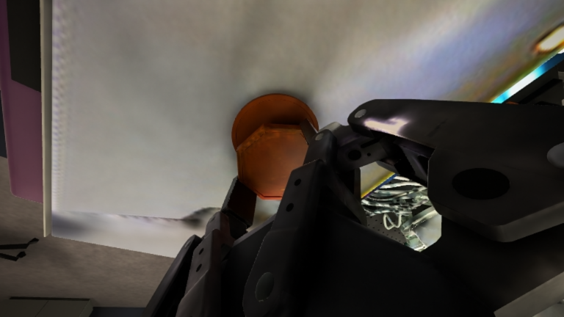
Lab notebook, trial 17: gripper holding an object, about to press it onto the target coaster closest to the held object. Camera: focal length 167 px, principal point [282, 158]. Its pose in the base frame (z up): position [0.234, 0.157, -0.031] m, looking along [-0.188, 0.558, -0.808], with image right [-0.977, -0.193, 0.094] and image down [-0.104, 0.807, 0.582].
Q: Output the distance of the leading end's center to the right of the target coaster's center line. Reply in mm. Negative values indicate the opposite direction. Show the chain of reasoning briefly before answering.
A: Leading end at [279, 163], target coaster at [276, 139]
Gap along the axis ≈ 8.3 mm
Pushed straight on, it lands at [278, 157]
Its miss has a component of 0.4 px to the right
Scale that way ≈ 1.26 px/mm
Offset = 0.4 / 1.26 = 0.3 mm
Answer: 0.3

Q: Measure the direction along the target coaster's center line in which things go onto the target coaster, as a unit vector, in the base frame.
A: [0.00, 0.00, -1.00]

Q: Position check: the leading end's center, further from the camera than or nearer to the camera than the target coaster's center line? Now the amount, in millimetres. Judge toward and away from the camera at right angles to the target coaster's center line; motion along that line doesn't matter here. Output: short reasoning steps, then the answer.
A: Leading end at [279, 163], target coaster at [276, 139]
Gap along the axis ≈ 8.3 mm
Pushed straight on, it lands at [278, 157]
Its miss has a component of 18.2 px further from the camera
Scale that way ≈ 1.06 px/mm
Offset = 18.2 / 1.06 = 17.2 mm
Answer: Further, 17.2 mm

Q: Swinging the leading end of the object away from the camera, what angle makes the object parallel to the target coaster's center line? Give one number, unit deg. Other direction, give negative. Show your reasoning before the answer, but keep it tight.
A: Leading end at [279, 163]
10 mm back along its center line: [280, 170]
If it were straight, that would be at [280, 171]
The difference has a component of 1.0 px nearer to the camera
At about 1.04 px/mm, that's 1.0 / 1.04 = 1.0 mm
Its tail end leans asin(1.0 / 10) = 6° that way, so its leading end points further from the camera
Answer: -6

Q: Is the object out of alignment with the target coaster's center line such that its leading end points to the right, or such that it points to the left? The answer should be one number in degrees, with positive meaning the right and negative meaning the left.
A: 0

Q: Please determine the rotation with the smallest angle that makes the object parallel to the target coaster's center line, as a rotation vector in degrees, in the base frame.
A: [-5, -1, 0]
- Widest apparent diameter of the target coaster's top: 88 px
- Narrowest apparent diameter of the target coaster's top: 78 px
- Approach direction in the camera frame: [-0.09, -0.58, 0.81]
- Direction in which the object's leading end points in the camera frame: [-0.08, -0.50, 0.86]
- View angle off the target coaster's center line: 29°
